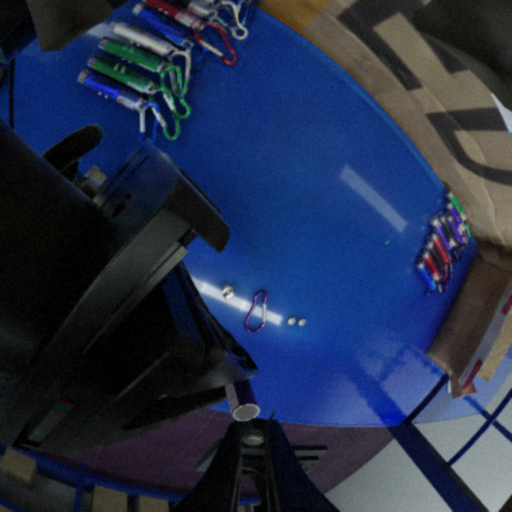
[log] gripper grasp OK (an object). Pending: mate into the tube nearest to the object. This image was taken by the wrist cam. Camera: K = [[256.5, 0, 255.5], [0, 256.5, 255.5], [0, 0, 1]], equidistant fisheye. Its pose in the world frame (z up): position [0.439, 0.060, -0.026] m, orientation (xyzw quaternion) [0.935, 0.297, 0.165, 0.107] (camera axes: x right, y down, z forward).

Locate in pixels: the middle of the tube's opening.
(246, 412)
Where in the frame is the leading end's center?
(253, 434)
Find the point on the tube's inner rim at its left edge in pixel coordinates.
(234, 415)
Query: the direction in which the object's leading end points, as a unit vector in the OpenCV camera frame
[0.01, -0.27, 0.96]
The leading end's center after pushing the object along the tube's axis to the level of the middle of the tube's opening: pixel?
(246, 410)
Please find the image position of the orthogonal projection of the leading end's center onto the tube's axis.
(253, 436)
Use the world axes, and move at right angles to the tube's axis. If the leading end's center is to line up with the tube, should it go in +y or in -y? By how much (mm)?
-y, 1.2 mm
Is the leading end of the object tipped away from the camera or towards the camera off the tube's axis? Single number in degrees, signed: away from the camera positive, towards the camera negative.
4
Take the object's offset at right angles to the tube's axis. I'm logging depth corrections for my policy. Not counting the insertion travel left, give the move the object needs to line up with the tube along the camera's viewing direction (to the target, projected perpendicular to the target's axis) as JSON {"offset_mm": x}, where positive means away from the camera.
{"offset_mm": 1.5}
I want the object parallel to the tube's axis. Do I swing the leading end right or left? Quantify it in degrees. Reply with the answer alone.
left, 14 degrees
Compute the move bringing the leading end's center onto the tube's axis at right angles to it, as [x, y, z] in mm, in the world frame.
[0.9, -1.2, 0.0]
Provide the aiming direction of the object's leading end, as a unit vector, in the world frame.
[0.22, 0.12, -0.97]
